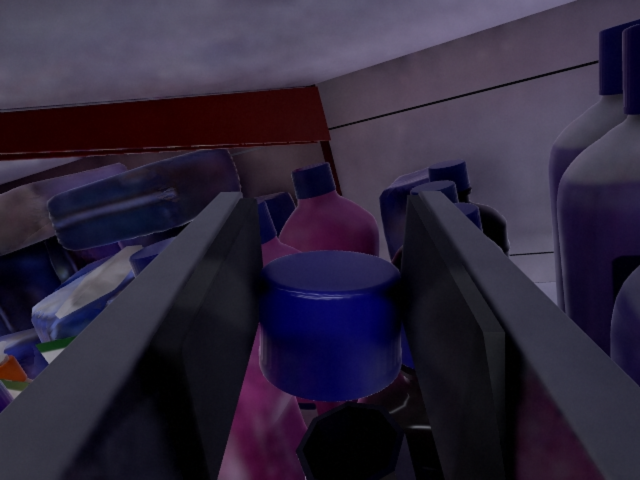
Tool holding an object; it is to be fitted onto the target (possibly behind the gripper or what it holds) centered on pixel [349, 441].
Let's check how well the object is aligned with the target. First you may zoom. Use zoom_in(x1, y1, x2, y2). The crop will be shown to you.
zoom_in(180, 120, 540, 480)
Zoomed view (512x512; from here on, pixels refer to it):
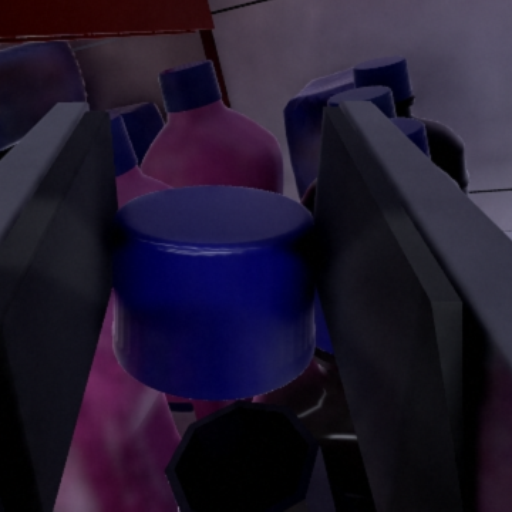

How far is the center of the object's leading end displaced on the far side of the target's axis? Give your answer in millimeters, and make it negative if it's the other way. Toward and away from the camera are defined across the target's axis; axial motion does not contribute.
3.8

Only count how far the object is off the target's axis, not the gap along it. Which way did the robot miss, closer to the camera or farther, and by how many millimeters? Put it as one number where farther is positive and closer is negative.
+3.8 mm

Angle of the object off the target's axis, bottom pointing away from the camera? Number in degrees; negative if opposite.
-2

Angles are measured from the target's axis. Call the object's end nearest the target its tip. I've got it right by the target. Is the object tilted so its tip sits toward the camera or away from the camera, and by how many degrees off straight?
Tip toward the camera, 2°

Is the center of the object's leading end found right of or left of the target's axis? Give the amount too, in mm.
right, 1.1 mm

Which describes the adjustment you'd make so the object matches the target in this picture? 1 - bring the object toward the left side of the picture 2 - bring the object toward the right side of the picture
1
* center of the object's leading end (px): (213, 336)
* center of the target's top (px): (241, 456)
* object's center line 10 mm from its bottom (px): (213, 272)
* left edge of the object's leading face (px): (112, 345)
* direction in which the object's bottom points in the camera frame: [0.01, 0.97, 0.24]
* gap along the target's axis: 18.3 mm
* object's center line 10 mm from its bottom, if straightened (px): (195, 276)
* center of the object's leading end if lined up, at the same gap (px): (210, 354)
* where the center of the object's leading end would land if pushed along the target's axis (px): (242, 435)
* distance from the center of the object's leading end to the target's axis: 3.9 mm
